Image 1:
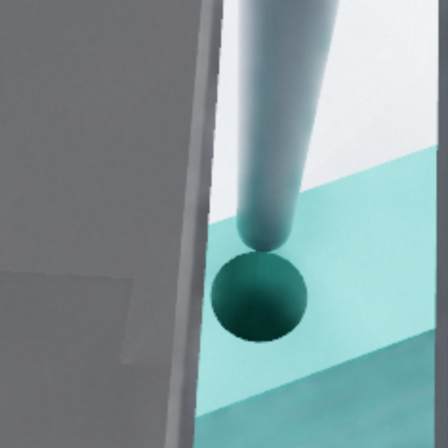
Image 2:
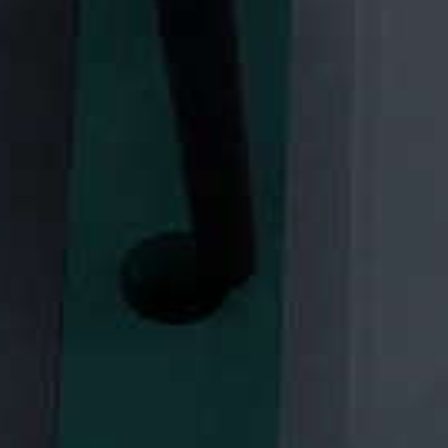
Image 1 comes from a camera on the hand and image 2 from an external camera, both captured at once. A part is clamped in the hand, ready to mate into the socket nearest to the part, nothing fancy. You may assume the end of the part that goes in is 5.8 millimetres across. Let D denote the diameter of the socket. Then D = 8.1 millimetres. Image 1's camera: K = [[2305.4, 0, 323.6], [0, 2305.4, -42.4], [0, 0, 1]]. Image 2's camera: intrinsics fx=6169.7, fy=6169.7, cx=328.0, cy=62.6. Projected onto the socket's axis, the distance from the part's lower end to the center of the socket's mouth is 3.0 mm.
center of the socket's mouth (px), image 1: [259, 296]
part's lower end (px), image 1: [263, 233]
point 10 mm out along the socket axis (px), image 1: [264, 248]
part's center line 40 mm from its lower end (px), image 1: [283, 51]
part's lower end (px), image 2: [230, 277]
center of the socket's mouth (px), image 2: [174, 277]
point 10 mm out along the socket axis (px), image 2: [175, 196]
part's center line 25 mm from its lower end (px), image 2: [201, 52]
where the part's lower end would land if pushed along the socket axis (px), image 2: [230, 301]
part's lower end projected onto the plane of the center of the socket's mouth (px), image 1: [262, 247]
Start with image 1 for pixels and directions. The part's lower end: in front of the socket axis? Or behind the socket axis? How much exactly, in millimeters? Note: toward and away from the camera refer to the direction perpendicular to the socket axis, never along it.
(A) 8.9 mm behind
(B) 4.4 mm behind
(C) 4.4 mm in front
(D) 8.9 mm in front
B
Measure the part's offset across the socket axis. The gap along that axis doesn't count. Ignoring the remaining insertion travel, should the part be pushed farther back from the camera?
No.
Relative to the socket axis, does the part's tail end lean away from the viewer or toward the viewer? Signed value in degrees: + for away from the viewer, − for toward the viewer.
-6
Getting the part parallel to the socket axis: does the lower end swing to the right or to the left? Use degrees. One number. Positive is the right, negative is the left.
0
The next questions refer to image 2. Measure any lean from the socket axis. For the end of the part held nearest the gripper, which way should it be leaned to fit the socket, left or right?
right
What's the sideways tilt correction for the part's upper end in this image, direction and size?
Right, 5°
